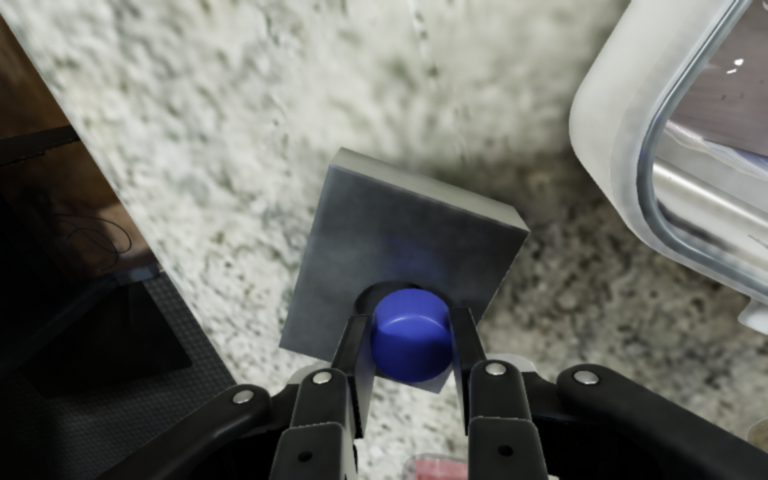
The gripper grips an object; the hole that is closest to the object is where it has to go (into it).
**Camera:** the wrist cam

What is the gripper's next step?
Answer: Swing the object's tail end 2° to the far side, pivoting on its leading end. Move the object 6.6 mm left and 3.0 mm to the far side. Then guide it straight in.
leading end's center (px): [411, 323]
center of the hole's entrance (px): [395, 317]
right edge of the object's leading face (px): [452, 324]
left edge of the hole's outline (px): [351, 316]
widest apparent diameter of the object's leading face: 80 px
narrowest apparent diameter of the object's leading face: 66 px
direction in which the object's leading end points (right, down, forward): [0.06, -0.40, 0.92]
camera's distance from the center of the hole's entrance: 16.0 cm
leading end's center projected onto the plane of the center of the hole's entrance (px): [411, 311]
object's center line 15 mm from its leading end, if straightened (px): [412, 349]
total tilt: 2°
